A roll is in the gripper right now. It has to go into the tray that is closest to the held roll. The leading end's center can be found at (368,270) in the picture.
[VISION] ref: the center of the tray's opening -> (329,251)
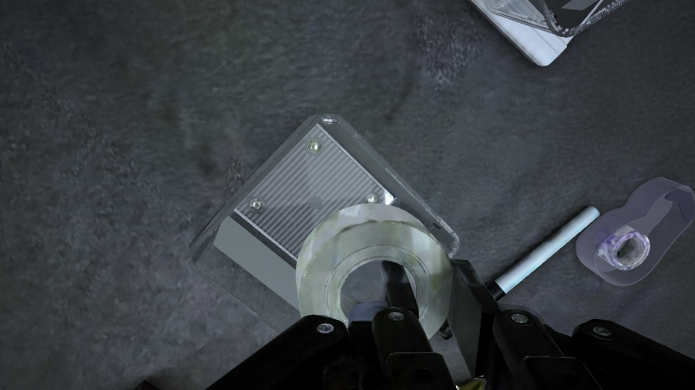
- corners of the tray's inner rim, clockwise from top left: (327,111), (461,243), (330,366), (185,260)
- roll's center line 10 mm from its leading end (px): (374,283)
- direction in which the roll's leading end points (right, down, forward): [-0.15, -0.31, 0.94]
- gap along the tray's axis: 54.5 mm
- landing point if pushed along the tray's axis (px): (345,218)
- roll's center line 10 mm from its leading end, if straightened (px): (374,283)
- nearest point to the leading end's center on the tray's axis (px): (346,311)
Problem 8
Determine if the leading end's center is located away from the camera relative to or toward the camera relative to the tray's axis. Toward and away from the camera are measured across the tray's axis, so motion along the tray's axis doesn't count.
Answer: toward
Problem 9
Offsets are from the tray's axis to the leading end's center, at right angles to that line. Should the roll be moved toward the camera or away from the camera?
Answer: away from the camera
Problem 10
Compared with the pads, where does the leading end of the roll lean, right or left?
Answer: left
